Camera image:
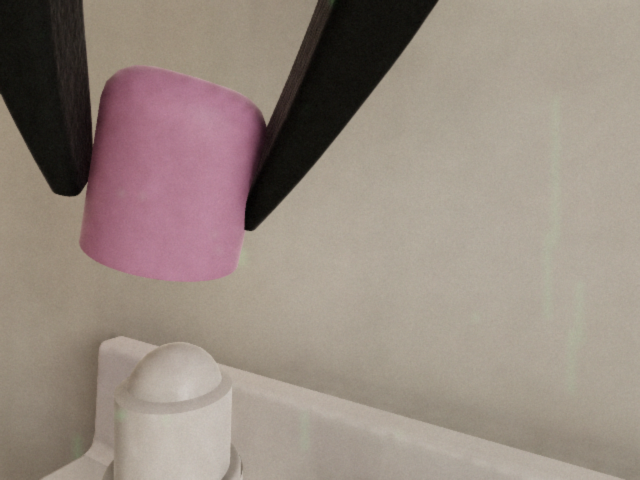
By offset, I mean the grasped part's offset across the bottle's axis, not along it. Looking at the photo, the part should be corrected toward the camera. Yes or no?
No

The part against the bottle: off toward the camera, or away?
toward the camera

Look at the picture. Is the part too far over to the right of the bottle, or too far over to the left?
left

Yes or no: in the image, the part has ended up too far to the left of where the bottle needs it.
Yes

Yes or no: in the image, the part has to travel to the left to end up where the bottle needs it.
No

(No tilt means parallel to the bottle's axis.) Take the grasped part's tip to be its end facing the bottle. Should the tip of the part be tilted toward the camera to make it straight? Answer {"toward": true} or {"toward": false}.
{"toward": true}

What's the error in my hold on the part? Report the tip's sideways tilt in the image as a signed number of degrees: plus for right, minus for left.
-9°
